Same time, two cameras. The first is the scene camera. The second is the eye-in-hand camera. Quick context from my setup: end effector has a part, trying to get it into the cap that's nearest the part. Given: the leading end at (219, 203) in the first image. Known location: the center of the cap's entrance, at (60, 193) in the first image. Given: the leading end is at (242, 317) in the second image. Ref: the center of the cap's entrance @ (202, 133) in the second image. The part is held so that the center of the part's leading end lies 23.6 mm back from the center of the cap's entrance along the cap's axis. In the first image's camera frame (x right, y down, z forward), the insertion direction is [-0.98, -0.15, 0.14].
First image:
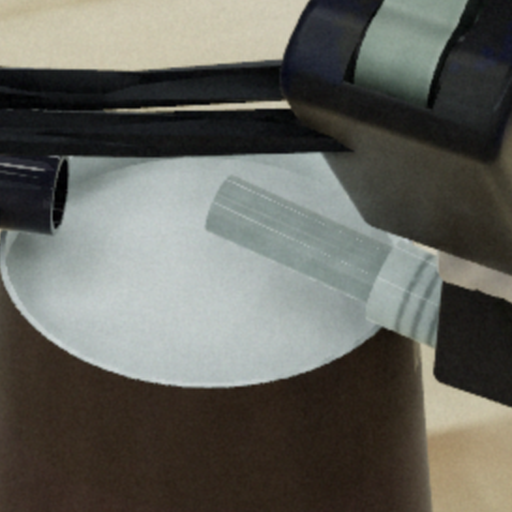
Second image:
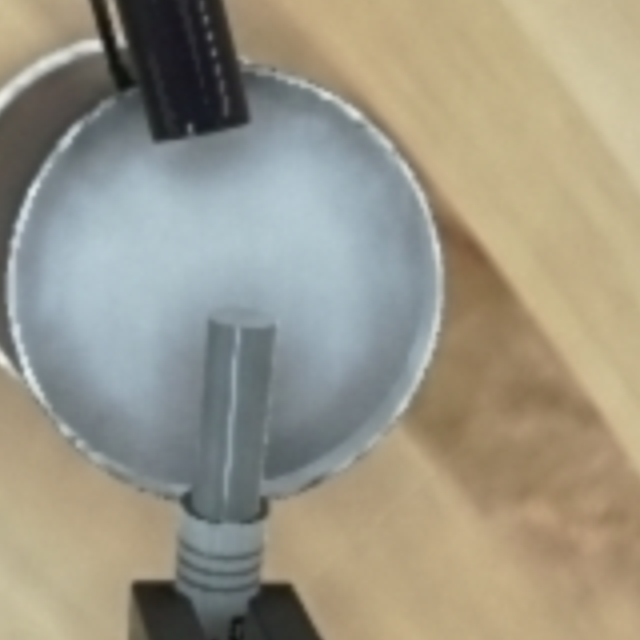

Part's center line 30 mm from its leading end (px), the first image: (407, 288)
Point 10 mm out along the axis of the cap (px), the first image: (127, 203)
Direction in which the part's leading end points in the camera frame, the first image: [-0.88, -0.41, 0.23]
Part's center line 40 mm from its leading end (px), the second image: (216, 590)
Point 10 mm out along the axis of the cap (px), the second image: (221, 209)
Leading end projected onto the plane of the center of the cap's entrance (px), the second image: (200, 134)
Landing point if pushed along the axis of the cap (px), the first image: (59, 180)
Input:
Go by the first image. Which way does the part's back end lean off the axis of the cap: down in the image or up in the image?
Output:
Down
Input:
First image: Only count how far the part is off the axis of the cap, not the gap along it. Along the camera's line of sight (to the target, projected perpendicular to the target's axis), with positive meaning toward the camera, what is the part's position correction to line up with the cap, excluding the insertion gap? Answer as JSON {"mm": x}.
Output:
{"mm": -2.7}
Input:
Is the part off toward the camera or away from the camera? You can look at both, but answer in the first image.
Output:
toward the camera
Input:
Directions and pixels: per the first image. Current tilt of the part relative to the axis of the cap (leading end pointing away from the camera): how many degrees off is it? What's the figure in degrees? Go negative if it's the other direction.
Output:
7
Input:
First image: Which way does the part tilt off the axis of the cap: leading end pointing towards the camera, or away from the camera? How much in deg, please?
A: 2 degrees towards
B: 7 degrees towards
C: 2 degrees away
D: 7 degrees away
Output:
D
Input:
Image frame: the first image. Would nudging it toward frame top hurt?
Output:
Yes
